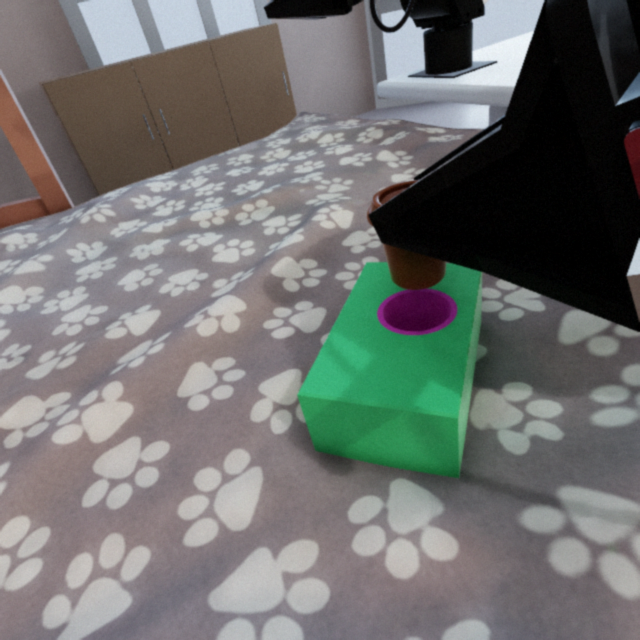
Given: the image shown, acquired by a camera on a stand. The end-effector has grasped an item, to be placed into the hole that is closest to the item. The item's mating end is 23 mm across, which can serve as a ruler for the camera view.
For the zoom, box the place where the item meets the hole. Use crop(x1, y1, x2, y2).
crop(360, 210, 510, 360)
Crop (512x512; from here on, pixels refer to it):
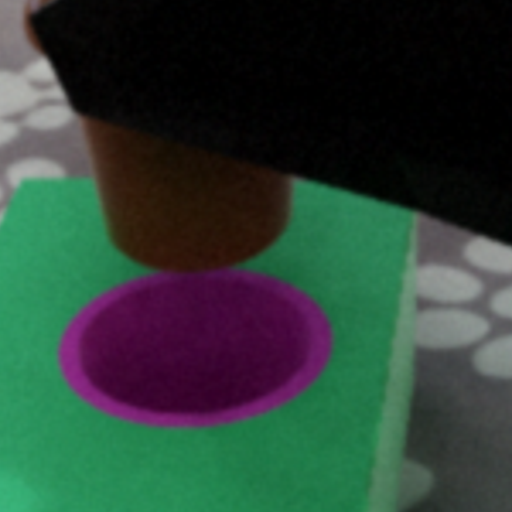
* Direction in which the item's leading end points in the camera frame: [0.21, 0.80, 0.56]
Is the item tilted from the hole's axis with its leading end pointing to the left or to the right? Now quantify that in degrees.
Right, 1 degree
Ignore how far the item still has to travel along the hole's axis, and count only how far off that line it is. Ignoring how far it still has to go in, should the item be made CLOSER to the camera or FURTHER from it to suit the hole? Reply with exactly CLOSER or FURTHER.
CLOSER
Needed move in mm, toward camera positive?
9.9 mm
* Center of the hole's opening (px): (192, 342)
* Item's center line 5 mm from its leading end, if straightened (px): (195, 190)
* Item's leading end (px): (198, 229)
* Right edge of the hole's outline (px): (311, 332)
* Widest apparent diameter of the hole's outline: 234 px
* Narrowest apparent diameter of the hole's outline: 135 px
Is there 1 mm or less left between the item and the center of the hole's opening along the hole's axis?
No
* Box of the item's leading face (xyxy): [107, 183, 293, 279]
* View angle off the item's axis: 59 degrees
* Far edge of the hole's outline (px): (187, 278)
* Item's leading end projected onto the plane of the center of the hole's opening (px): (203, 288)
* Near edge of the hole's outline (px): (197, 414)
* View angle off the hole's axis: 54 degrees
